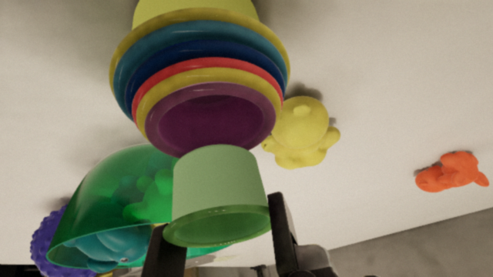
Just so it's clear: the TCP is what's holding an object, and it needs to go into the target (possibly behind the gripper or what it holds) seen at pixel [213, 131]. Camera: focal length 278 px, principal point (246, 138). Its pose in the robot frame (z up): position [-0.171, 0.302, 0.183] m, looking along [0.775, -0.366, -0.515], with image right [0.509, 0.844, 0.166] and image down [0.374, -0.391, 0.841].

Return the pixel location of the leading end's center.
(215, 164)
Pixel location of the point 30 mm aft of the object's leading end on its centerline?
(221, 218)
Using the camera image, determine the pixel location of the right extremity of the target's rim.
(266, 125)
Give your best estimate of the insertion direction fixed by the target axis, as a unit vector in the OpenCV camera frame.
[-0.17, -0.84, 0.51]
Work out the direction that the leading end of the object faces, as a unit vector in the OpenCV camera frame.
[-0.16, -0.81, 0.56]
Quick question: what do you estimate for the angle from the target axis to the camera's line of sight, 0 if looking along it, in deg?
57°
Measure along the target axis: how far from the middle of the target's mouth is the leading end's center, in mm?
1.6 mm
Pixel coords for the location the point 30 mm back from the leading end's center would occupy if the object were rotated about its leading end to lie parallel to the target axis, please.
(222, 219)
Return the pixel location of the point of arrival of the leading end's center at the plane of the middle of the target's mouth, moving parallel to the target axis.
(215, 162)
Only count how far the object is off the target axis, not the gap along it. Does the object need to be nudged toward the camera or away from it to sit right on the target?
Toward it
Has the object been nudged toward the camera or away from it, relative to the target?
Away from it
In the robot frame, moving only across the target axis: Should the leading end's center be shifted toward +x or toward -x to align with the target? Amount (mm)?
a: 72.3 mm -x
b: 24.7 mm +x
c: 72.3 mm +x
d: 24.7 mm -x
d
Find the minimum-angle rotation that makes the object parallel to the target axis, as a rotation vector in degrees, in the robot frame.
[1, 3, 0]
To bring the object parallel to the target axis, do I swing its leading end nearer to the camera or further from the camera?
Nearer
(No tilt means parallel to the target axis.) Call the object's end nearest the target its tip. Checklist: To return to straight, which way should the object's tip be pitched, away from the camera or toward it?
The tip should be pitched 3° toward the camera.
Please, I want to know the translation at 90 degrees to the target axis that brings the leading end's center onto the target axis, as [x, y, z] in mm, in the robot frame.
[-24.7, 17.3, 0.0]
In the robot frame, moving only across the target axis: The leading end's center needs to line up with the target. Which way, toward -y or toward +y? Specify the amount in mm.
+y, 17.3 mm
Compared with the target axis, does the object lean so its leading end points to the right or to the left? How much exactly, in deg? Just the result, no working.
0°
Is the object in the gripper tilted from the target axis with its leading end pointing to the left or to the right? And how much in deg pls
0°
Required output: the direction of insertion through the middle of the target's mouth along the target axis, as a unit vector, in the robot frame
[0.00, 0.00, -1.00]
